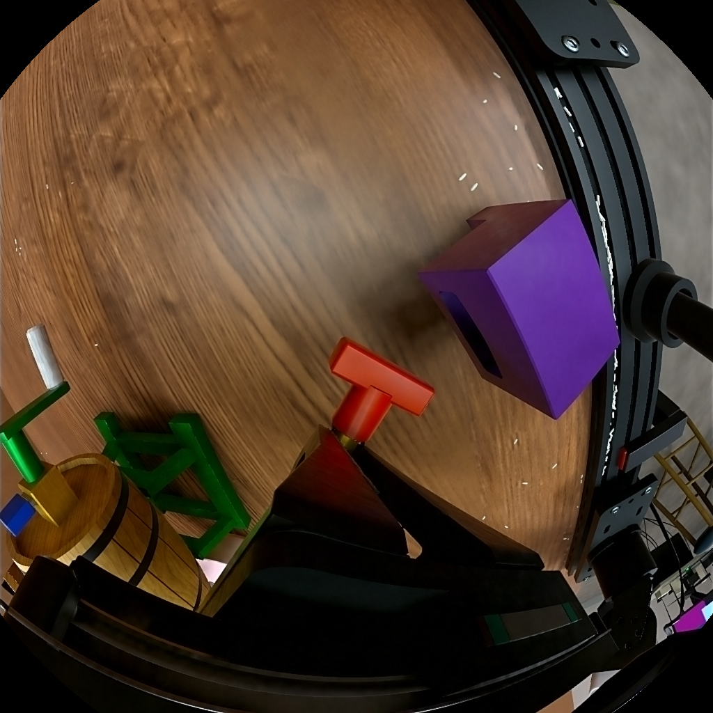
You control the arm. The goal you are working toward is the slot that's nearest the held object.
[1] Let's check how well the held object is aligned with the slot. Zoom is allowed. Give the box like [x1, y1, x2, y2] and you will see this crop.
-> [270, 180, 580, 490]
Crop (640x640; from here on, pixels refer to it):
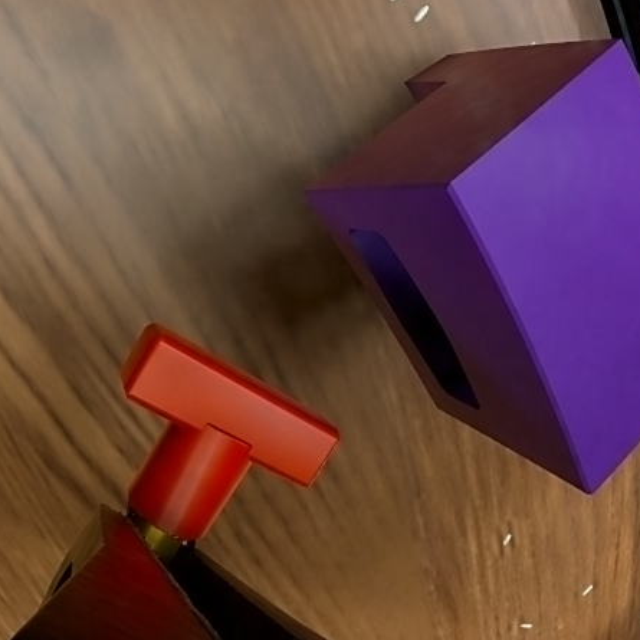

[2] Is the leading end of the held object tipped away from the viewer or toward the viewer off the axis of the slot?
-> toward

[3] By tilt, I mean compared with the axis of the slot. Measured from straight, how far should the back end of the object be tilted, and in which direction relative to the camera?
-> 11°, toward the camera

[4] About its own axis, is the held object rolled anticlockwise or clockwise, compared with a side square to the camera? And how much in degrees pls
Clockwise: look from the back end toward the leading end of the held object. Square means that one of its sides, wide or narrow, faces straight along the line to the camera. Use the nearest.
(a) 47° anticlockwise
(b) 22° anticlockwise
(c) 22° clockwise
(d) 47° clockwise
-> c

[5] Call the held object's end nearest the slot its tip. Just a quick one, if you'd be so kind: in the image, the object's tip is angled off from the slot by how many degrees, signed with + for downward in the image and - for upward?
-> -19°

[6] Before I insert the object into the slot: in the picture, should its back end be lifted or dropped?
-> Lifted

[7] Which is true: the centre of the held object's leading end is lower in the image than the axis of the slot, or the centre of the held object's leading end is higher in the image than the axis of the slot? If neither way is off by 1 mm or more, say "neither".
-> higher

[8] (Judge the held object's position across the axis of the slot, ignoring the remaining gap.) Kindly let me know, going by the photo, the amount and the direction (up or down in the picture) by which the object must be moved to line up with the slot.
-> Down, 11.3 mm

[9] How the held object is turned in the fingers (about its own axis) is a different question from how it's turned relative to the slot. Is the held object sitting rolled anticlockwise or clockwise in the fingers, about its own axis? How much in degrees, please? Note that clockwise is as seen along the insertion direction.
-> 0°

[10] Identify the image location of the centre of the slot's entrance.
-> [418, 321]

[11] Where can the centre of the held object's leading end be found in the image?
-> [249, 377]

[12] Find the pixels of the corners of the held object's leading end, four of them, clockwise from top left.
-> [149, 317], [322, 414], [347, 436], [158, 330]

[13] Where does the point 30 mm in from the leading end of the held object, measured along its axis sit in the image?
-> [161, 519]

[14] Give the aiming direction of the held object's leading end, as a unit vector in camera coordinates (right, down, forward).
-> [0.51, -0.85, -0.14]

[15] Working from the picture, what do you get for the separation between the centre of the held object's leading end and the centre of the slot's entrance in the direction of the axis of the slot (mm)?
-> 29.6 mm

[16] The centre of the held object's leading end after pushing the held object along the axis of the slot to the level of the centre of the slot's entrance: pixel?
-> [378, 271]
